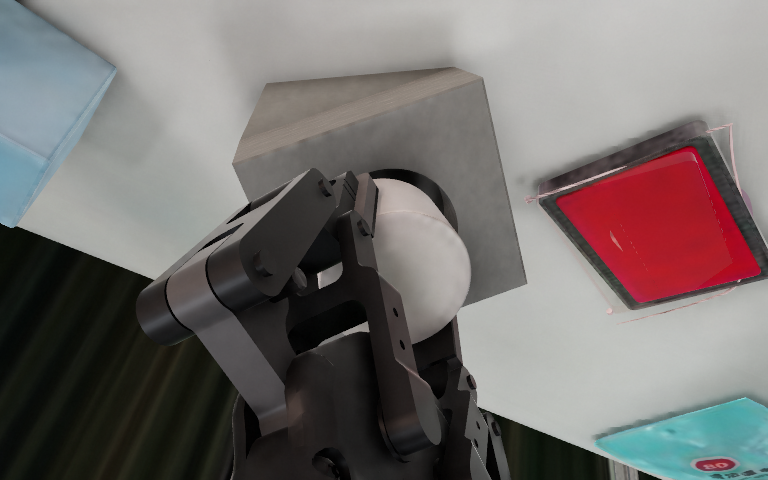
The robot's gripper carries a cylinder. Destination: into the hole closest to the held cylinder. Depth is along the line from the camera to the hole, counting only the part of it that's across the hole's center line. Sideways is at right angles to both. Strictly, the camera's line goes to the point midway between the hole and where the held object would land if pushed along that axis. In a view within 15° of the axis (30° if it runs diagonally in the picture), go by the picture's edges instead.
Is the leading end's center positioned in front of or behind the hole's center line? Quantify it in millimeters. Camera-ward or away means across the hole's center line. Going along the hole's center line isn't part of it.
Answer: 1.8 mm in front
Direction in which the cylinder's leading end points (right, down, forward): [-0.18, -0.40, 0.90]
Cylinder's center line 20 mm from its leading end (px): (388, 262)
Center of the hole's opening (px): (389, 237)
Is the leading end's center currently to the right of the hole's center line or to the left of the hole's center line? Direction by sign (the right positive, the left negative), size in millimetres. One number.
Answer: -4.4
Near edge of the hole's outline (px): (363, 174)
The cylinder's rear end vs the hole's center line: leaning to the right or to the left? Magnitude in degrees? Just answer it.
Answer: 0°
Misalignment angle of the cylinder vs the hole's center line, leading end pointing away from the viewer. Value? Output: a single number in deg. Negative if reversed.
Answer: -1
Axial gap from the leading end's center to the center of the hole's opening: 3.3 mm
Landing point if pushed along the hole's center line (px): (378, 237)
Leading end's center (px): (379, 241)
